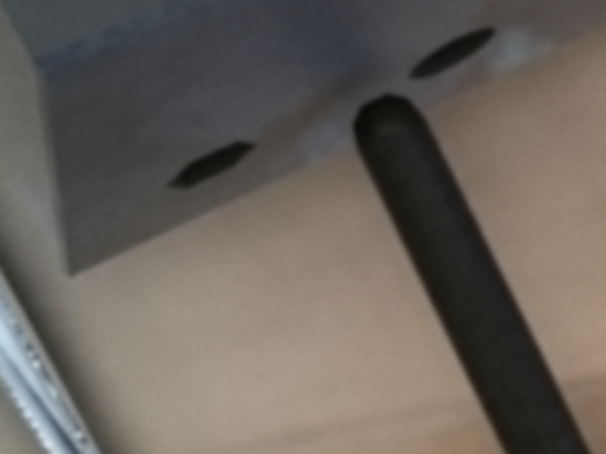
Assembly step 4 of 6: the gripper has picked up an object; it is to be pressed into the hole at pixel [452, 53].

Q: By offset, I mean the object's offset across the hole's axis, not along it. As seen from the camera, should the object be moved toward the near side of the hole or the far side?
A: far
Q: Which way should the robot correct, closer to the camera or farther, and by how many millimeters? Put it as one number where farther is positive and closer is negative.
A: +6.5 mm
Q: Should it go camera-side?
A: No.
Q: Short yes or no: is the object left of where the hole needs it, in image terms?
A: Yes
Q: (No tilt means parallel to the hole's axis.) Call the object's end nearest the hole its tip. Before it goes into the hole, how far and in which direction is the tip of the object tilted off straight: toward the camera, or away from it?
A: 15° toward the camera
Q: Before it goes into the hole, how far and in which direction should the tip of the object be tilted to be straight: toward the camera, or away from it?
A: 15° away from the camera
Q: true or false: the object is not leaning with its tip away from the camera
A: true
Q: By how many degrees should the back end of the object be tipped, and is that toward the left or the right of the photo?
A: 4°, toward the right.
